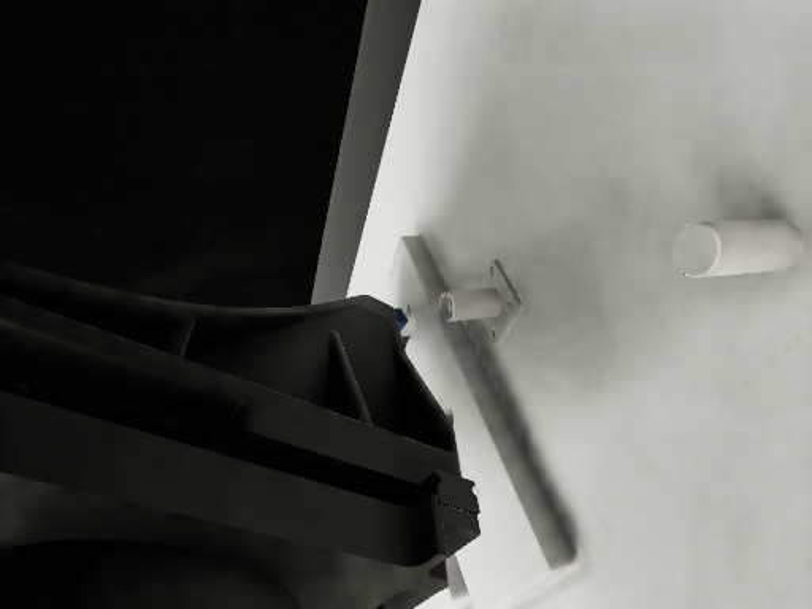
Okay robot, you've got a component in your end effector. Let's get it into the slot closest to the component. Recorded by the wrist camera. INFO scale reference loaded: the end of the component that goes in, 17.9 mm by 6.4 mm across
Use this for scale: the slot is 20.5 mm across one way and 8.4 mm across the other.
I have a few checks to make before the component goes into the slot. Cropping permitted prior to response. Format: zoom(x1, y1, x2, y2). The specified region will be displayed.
zoom(320, 270, 480, 430)
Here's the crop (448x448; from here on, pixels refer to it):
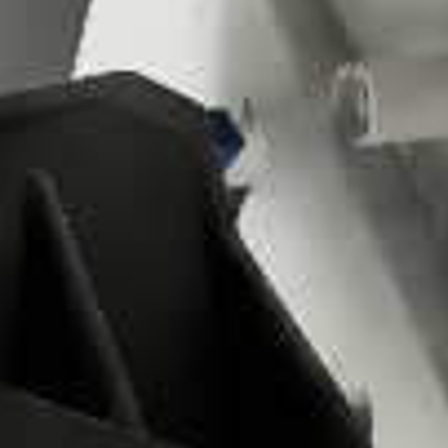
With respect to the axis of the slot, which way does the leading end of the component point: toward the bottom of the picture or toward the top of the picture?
Down
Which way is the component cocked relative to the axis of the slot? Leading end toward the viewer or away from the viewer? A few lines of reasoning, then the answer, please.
If it were straight, the component would be seen about 69° from end-on
It's seen about 46° from end-on
Its rear end leans 69 - 46 = 23° toward the viewer, so its leading end points away from the viewer
Answer: Away
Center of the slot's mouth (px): x=236, y=170
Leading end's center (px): x=200, y=171
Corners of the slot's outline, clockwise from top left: x=246, y=95, x=267, y=147, x=228, y=241, x=209, y=191
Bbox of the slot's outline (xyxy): [209, 95, 267, 241]
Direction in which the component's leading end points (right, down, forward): [0.70, 0.02, 0.71]
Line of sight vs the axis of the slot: 67°
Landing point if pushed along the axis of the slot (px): x=235, y=167
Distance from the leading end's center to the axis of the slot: 0.6 mm
